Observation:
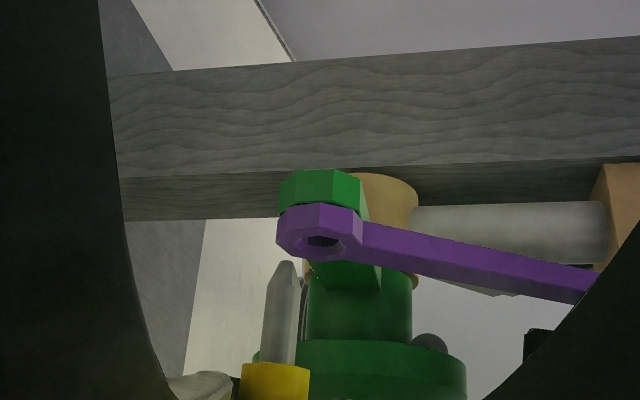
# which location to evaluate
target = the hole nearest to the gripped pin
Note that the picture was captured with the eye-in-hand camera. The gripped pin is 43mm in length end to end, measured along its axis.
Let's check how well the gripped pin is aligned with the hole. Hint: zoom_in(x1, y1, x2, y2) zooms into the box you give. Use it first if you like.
zoom_in(170, 190, 380, 400)
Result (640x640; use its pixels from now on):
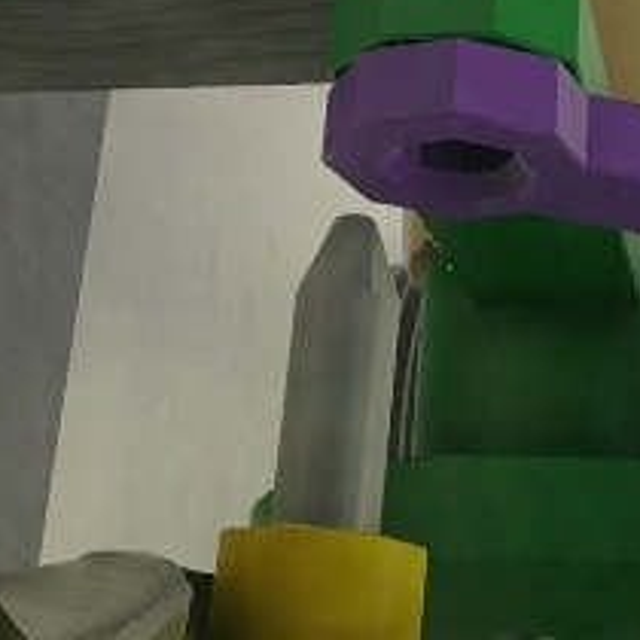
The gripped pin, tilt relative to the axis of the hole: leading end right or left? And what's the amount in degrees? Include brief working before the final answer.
Leading end at (356, 218)
20 mm back along its center line: (325, 512)
If it were straight, that would be at (329, 511)
The difference has a component of 4.2 px left
At about 15.59 px/mm, that's 4.2 / 15.59 = 0.3 mm
Its back end leans asin(0.3 / 20) = 1° that way, so its leading end points right
=> Right, 1°
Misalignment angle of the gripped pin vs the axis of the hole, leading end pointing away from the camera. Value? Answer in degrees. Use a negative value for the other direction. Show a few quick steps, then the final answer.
If it were straight, the gripped pin would be seen about 70° from end-on
It's seen about 71° from end-on
Its back end leans 71 - 70 = 1° away from the camera, so its leading end points towards the camera
=> -1
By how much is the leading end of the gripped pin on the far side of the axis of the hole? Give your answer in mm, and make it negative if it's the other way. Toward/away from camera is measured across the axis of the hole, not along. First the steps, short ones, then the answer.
Leading end at (356, 218), hole at (457, 170)
Gap along the axis ≈ 5.0 mm
Pushed straight in, it lands at (362, 150)
Its miss has a component of 12.6 px towards the camera
Scale that way ≈ 5.35 px/mm
Offset = 12.6 / 5.35 = 2.4 mm
=> -2.4
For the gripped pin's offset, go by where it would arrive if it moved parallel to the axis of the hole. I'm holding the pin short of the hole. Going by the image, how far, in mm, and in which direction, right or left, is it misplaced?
6.8 mm, left
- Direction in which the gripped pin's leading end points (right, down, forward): [0.08, -0.91, 0.42]
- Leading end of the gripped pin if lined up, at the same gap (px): (452, 237)
